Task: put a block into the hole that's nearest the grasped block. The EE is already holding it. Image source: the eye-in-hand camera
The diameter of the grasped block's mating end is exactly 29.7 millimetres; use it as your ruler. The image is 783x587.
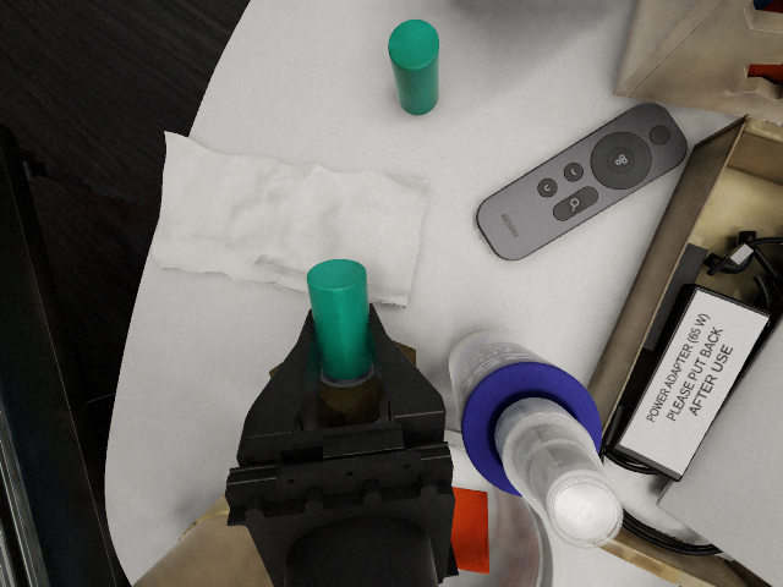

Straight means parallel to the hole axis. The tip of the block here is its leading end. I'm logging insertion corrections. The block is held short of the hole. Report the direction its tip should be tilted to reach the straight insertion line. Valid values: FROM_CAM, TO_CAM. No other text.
TO_CAM
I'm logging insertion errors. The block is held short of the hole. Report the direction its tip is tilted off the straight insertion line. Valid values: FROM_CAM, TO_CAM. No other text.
FROM_CAM
